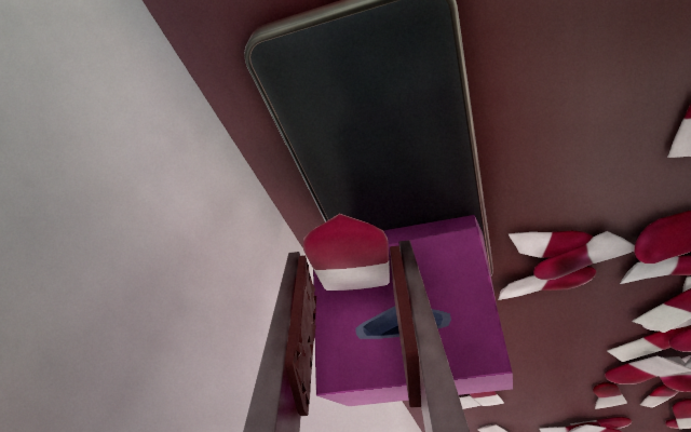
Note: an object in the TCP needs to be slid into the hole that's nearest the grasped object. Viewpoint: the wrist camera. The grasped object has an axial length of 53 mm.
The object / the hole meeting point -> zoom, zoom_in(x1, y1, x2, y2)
zoom_in(230, 160, 490, 420)
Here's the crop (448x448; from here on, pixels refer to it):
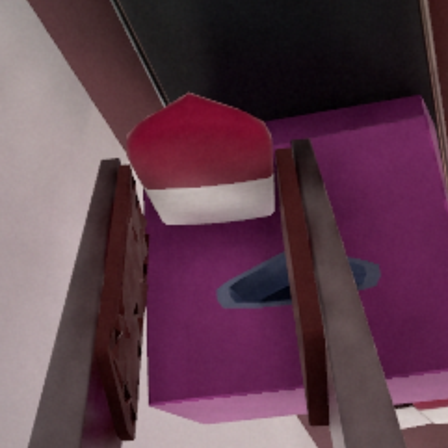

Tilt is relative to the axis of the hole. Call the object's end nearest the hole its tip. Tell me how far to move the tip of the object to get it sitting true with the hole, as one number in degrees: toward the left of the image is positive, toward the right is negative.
-12°

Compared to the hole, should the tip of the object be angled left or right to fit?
Right.

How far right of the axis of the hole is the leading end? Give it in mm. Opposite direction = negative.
-14.7

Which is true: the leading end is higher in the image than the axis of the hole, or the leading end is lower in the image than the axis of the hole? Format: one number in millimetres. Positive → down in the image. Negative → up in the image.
-13.5

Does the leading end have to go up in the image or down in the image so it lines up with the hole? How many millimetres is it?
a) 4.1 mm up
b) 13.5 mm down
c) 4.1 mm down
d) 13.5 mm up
b

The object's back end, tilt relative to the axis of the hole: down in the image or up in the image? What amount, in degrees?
3° down

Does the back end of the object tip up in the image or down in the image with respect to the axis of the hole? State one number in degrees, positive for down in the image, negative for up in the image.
3
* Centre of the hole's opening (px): (295, 275)
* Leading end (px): (218, 212)
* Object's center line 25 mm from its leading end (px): (206, 171)
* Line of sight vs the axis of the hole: 19°
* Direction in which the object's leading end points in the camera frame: [0.11, 0.44, 0.89]
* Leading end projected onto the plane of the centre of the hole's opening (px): (225, 220)
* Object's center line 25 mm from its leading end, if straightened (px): (178, 167)
